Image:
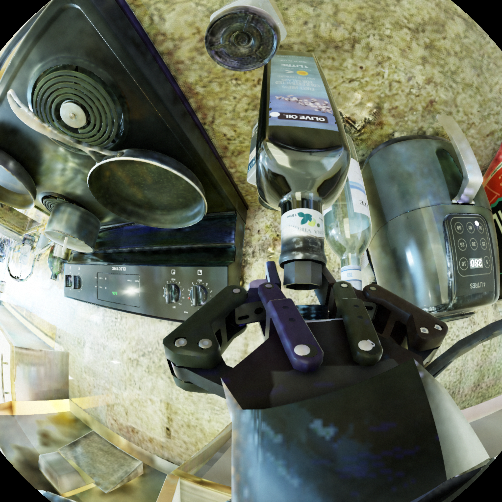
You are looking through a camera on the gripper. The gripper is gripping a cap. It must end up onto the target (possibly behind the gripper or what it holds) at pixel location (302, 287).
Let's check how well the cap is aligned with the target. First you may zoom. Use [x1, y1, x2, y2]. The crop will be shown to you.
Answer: [240, 240, 340, 340]
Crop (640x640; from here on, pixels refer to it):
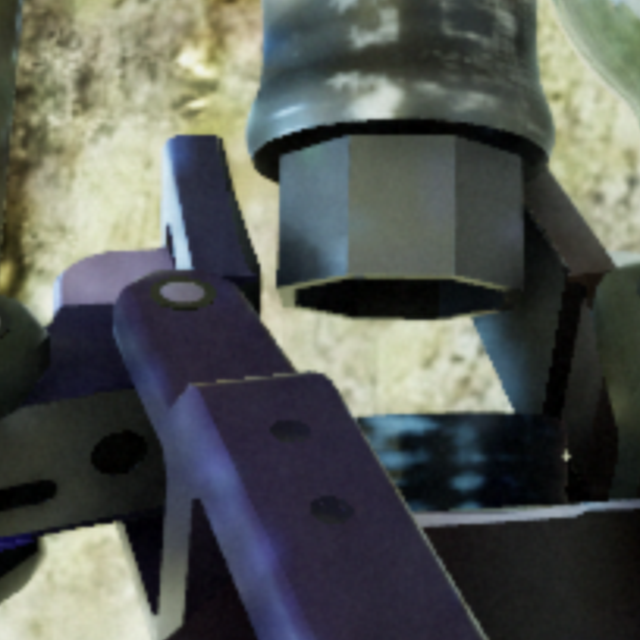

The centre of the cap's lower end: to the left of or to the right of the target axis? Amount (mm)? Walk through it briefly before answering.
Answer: Leading end at [402, 433], target at [398, 299]
Gap along the axis ≈ 14.5 mm
Pushed straight on, it lands at [405, 289]
Its miss has a component of 6.9 px to the right
Scale that way ≈ 9.7 px/mm
Offset = 6.9 / 9.7 = 0.7 mm
Final answer: 0.7 mm right

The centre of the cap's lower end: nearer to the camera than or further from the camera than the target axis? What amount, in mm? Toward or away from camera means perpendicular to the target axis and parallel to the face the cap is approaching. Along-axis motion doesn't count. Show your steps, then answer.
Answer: Leading end at [402, 433], target at [398, 299]
Gap along the axis ≈ 14.5 mm
Pushed straight on, it lands at [405, 289]
Its miss has a component of 9.9 px nearer to the camera
Scale that way ≈ 1.87 px/mm
Offset = 9.9 / 1.87 = 5.3 mm
Final answer: 5.3 mm nearer

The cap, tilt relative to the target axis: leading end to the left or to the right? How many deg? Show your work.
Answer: Leading end at [402, 433]
10 mm back along its center line: [404, 533]
If it were straight, that would be at [398, 533]
The difference has a component of 6.2 px to the right
At about 10.21 px/mm, that's 6.2 / 10.21 = 0.6 mm
Its back end leans asin(0.6 / 10) = 3° that way, so its leading end points to the left
Final answer: 3° left

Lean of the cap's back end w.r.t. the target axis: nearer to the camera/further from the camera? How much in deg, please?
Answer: 1° nearer

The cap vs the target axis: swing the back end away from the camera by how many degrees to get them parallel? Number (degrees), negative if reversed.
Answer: 1
